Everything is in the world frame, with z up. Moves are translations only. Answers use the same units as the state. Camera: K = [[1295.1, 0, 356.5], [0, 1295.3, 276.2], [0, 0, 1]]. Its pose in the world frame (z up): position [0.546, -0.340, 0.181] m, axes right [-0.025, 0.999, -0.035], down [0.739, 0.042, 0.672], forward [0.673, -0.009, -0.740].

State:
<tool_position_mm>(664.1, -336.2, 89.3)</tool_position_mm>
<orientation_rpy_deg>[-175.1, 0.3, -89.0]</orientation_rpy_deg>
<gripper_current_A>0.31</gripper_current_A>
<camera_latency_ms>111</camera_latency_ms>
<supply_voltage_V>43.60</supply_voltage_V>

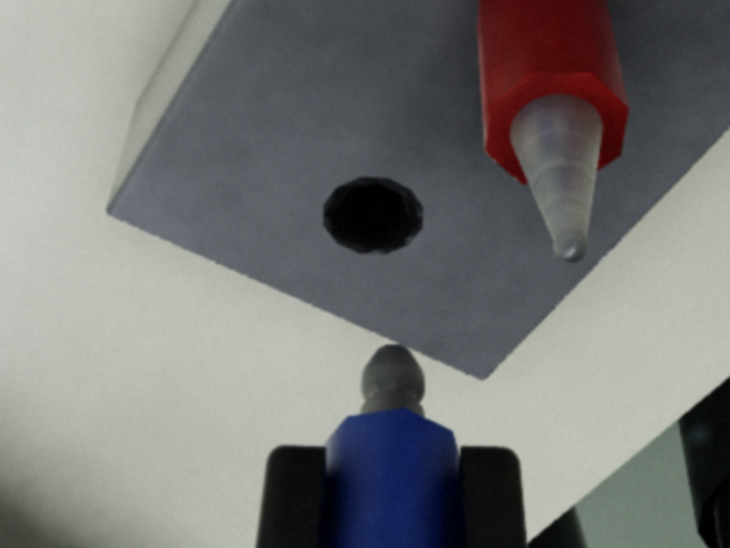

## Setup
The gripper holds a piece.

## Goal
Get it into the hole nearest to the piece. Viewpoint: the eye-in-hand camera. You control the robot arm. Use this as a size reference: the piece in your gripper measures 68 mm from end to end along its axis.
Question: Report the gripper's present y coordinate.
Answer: -336.2 mm
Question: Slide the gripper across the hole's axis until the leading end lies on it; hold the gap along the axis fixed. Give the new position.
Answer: (669.9, -339.5, 89.3)
